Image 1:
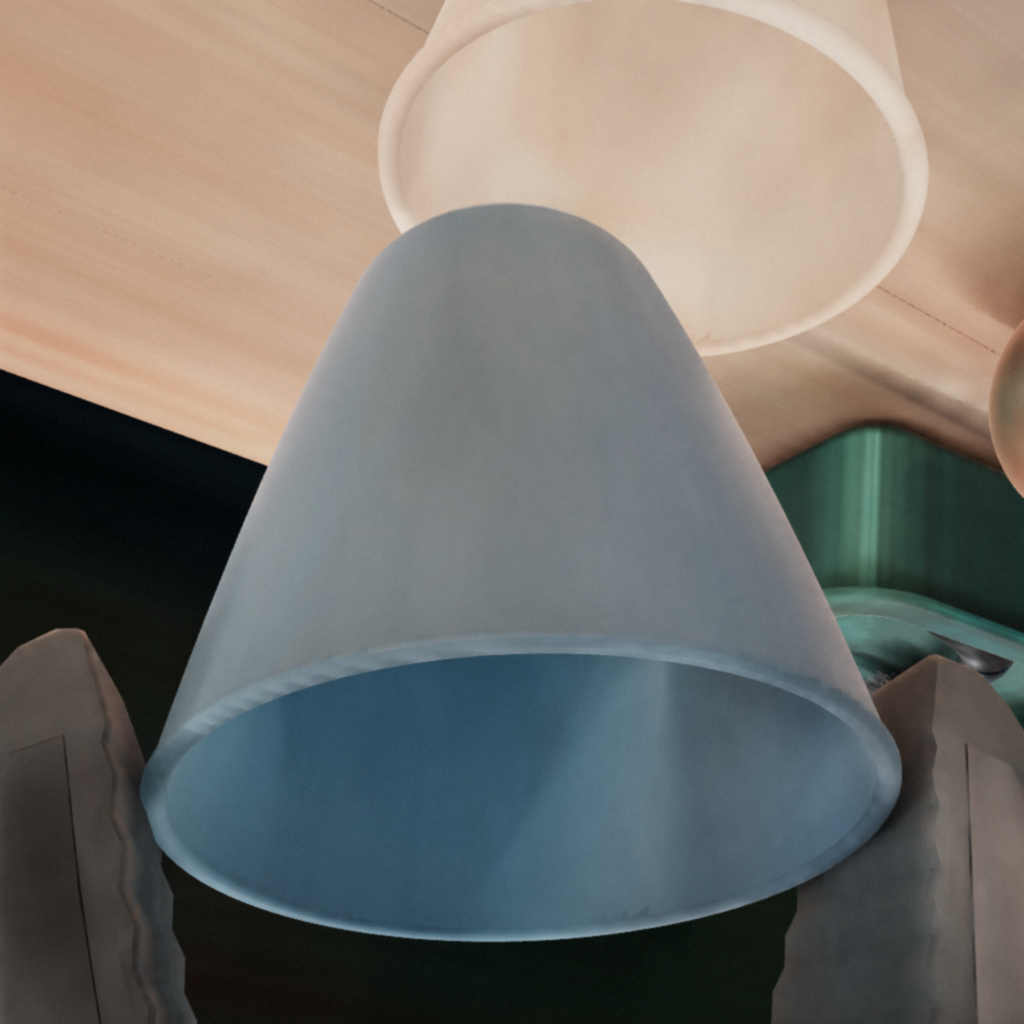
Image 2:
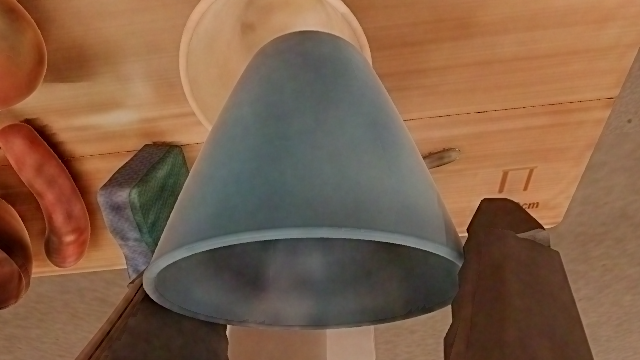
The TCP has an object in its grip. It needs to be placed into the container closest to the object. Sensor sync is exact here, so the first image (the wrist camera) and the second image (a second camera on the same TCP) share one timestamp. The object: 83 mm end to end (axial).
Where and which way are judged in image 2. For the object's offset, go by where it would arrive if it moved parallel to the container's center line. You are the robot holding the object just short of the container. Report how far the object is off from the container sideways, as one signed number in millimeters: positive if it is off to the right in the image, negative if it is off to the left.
+14 mm

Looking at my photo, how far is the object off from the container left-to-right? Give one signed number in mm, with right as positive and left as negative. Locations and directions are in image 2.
+14 mm

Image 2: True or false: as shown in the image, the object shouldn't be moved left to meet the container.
False

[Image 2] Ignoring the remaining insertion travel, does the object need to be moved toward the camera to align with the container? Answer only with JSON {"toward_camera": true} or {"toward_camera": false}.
{"toward_camera": false}

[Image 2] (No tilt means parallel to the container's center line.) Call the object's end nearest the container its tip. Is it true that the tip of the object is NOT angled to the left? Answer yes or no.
no

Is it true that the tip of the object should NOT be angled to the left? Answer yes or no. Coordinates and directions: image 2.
yes

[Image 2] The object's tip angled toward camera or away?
toward
